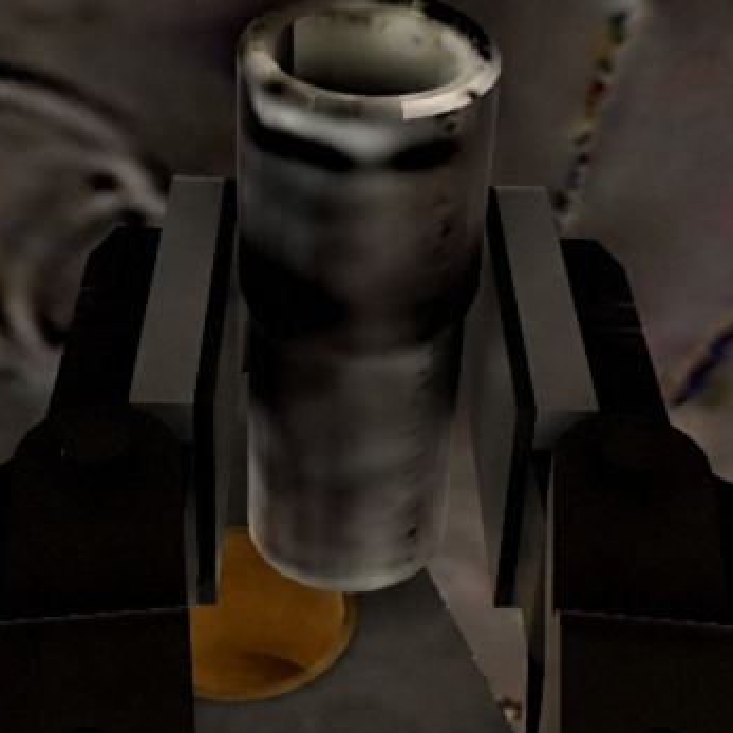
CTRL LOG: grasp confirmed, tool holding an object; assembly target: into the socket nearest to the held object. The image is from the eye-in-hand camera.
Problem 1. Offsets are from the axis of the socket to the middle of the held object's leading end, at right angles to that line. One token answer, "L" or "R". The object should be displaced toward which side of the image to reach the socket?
L

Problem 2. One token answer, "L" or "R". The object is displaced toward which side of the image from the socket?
R

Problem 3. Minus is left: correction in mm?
-11.2 mm

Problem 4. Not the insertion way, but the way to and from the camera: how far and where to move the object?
4.4 mm closer to the camera

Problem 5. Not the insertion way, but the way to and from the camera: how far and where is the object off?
4.4 mm too far from the camera
